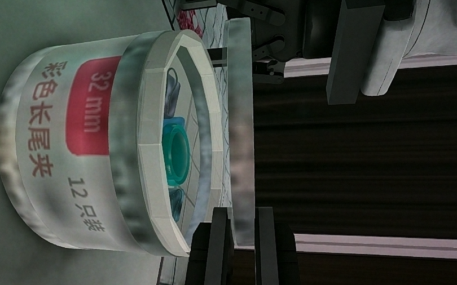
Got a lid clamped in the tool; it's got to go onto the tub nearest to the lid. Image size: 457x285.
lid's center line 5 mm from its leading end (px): [243, 139]
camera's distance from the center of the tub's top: 12.9 cm
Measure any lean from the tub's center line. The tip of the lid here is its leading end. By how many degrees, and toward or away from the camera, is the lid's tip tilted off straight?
6 degrees, toward the camera.
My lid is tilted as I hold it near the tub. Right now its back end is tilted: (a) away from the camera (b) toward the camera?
a
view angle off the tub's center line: 75°
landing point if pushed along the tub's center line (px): [207, 140]
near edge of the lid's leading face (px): [222, 136]
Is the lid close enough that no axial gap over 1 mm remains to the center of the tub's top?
no
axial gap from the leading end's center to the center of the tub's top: 12.8 mm
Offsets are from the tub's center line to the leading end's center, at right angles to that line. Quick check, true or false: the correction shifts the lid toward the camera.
True
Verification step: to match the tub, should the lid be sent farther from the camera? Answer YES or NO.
NO
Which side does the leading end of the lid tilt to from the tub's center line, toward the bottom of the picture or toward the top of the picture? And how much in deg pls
1° down
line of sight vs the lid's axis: 87°
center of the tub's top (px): [203, 149]
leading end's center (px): [232, 139]
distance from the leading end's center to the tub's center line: 9.4 mm
